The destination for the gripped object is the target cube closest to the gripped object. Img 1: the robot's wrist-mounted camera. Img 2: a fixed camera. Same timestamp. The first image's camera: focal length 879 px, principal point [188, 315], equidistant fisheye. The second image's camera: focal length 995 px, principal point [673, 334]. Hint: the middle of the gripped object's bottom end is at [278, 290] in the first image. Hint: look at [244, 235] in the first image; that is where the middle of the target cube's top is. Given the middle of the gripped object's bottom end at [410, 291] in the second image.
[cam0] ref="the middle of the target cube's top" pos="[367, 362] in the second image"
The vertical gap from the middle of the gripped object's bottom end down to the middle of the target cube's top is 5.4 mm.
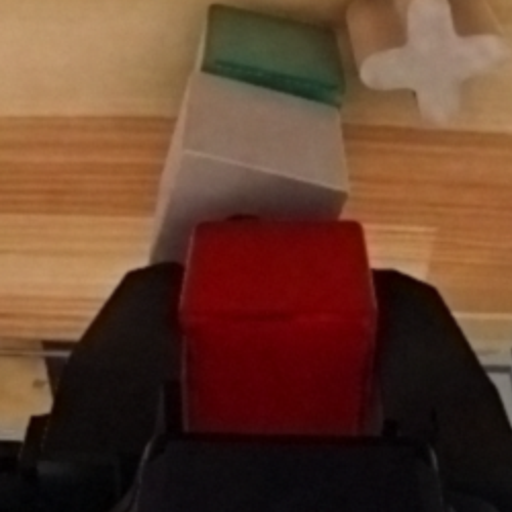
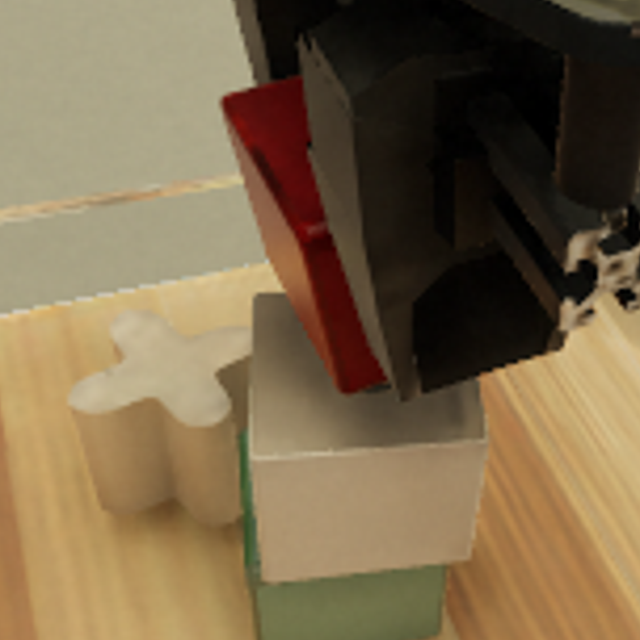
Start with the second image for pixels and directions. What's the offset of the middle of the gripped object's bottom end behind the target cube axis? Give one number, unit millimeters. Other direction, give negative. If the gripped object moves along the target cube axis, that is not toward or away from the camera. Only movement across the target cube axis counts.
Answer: 8.7
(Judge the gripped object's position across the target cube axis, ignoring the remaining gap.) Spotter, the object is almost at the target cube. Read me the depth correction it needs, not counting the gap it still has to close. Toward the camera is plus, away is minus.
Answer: +8.7 mm
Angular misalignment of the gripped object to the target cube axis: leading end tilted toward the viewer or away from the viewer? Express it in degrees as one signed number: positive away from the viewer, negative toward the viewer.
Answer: 4.2
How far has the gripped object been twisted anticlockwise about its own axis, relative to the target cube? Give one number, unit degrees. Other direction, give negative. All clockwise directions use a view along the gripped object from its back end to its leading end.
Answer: 17.4
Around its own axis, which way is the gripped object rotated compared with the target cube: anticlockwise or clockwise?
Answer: anticlockwise
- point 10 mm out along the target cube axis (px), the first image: [244, 272]
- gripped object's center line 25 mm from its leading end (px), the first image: [278, 377]
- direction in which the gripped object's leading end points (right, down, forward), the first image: [0.08, -0.57, 0.81]
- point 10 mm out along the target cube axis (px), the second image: [367, 308]
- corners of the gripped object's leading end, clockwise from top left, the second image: [267, 261], [465, 196], [555, 321], [342, 405]
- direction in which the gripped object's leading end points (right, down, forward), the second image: [-0.09, 0.65, 0.75]
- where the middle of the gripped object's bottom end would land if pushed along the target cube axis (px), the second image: [408, 318]
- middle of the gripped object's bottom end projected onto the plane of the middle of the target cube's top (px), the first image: [277, 270]
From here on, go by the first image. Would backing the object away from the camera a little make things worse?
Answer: Yes
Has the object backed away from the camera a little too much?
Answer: Yes
